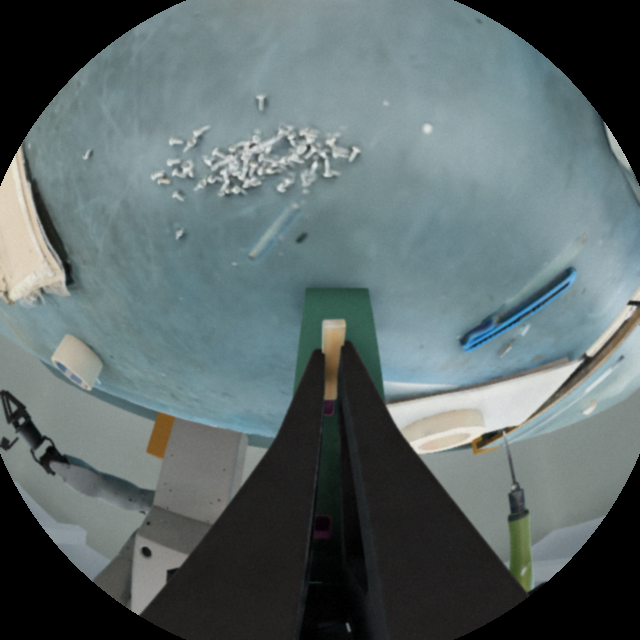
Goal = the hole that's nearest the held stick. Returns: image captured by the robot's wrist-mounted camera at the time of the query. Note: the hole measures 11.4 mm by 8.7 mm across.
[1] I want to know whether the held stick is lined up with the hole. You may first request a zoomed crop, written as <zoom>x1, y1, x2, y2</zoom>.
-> <zoom>290, 340, 390, 440</zoom>
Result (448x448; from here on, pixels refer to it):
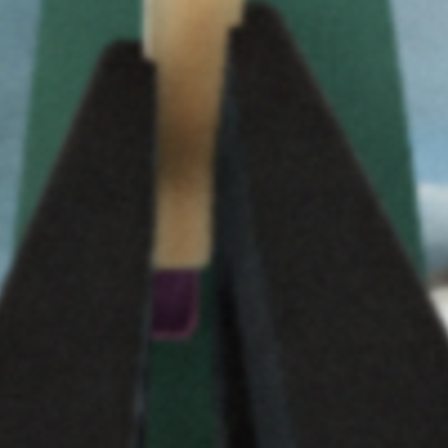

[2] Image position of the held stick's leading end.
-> (176, 255)

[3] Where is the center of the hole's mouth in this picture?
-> (131, 290)

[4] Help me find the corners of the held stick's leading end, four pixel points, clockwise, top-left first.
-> (142, 241), (207, 238), (210, 269), (144, 272)

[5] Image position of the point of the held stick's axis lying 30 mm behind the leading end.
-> (189, 66)

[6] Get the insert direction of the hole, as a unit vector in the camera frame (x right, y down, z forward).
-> [0.03, 0.70, 0.72]

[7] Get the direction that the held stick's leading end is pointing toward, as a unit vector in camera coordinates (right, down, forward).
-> [0.00, 0.67, 0.74]

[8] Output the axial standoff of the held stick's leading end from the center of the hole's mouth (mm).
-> 8.6 mm

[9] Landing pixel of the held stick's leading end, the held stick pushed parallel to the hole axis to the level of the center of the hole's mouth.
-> (175, 294)

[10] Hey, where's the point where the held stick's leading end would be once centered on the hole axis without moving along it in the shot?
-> (128, 251)

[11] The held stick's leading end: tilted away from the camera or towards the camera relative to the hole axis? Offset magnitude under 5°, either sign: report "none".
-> none

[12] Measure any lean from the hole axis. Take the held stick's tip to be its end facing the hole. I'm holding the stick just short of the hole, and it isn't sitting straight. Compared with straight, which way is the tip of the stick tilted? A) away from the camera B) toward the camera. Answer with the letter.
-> A

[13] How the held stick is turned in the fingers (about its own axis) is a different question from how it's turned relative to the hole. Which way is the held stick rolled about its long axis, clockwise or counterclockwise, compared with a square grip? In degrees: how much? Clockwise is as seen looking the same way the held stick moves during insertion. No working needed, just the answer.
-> Counterclockwise, 4°

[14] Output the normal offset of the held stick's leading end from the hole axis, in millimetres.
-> 4.2 mm
